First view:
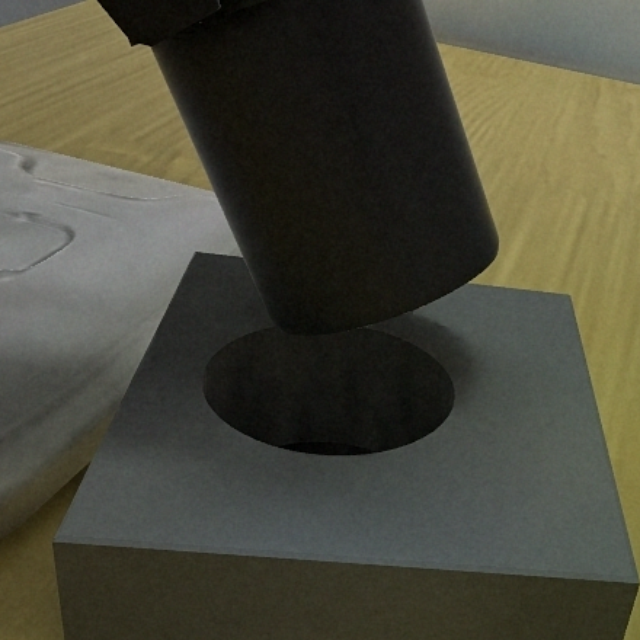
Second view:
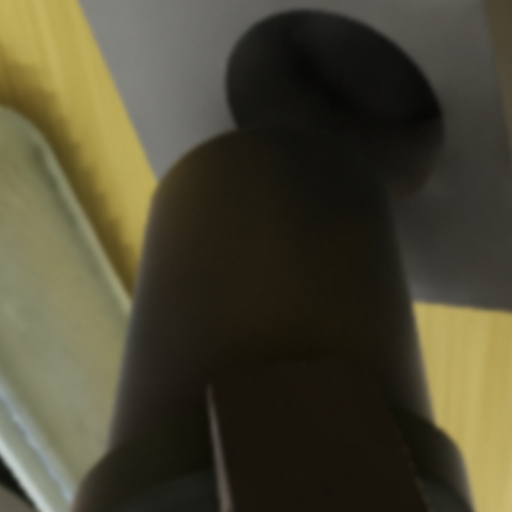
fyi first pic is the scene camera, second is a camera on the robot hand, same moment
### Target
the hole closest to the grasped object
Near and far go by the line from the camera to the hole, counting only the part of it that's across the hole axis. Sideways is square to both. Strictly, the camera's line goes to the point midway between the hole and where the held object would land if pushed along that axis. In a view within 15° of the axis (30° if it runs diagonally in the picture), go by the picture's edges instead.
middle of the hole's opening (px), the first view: (331, 382)
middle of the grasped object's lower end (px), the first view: (388, 285)
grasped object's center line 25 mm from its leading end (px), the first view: (349, 183)
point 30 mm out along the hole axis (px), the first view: (339, 263)
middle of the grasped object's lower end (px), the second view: (273, 212)
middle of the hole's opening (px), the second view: (330, 115)
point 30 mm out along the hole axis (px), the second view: (274, 196)
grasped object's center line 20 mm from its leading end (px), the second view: (273, 281)
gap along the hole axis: 19.1 mm
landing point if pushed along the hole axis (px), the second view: (306, 162)
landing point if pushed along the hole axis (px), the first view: (382, 355)
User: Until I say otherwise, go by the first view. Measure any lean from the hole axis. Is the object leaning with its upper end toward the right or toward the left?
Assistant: Its upper end is leaning toward the left.
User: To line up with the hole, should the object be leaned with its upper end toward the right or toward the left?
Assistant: Its upper end should be leaned toward the right.
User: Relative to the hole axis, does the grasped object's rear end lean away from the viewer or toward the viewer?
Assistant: away
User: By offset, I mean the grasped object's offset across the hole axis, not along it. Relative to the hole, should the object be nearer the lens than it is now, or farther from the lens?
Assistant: Nearer
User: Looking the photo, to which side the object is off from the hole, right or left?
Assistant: Right
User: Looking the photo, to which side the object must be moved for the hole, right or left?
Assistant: Left
